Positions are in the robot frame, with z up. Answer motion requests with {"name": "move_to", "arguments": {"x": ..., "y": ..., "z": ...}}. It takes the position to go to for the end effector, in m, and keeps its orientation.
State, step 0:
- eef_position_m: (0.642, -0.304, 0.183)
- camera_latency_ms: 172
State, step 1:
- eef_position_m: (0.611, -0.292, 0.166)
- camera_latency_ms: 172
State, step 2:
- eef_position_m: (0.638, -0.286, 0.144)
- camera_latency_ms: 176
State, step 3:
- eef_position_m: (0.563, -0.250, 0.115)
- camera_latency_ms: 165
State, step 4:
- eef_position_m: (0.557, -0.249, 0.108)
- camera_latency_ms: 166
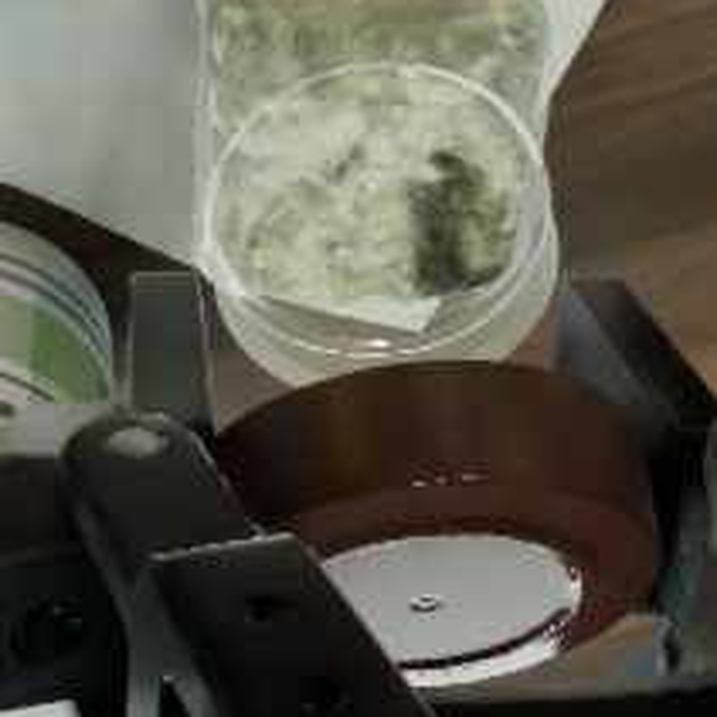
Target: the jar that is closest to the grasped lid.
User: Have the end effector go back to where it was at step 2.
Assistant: {"name": "move_to", "arguments": {"x": 0.638, "y": -0.286, "z": 0.144}}

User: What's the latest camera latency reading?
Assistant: 166 ms

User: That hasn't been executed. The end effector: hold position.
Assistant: {"name": "move_to", "arguments": {"x": 0.557, "y": -0.249, "z": 0.108}}

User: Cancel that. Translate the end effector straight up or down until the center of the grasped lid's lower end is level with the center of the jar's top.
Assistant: {"name": "move_to", "arguments": {"x": 0.557, "y": -0.249, "z": 0.082}}
